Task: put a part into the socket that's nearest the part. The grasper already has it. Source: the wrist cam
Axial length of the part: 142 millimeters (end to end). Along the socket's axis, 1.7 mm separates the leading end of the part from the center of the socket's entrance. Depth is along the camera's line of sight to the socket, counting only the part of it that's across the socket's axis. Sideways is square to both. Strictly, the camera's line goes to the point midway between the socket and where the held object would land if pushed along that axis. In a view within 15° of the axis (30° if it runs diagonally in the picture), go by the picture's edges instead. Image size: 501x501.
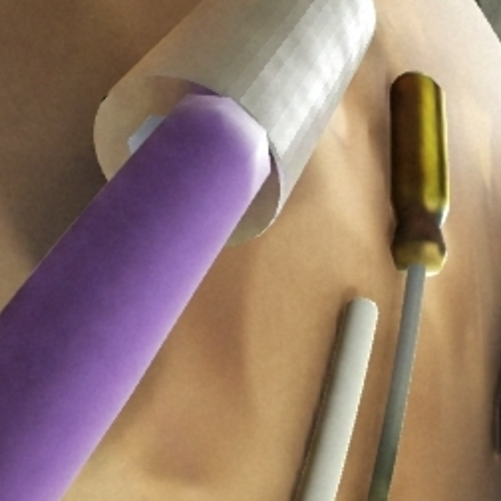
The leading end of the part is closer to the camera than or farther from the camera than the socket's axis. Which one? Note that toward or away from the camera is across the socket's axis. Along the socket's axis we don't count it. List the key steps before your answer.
Leading end at (216, 144), socket at (182, 167)
Gap along the axis ≈ 1.7 mm
Pushed straight in, it lands at (222, 135)
Its miss has a component of 49.1 px closer to the camera
Scale that way ≈ 6.44 px/mm
Offset = 49.1 / 6.44 = 7.6 mm
=> Closer
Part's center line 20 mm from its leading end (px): (128, 264)
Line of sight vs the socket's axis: 45°
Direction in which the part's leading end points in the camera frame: [0.50, -0.61, 0.61]
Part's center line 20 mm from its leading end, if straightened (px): (126, 264)
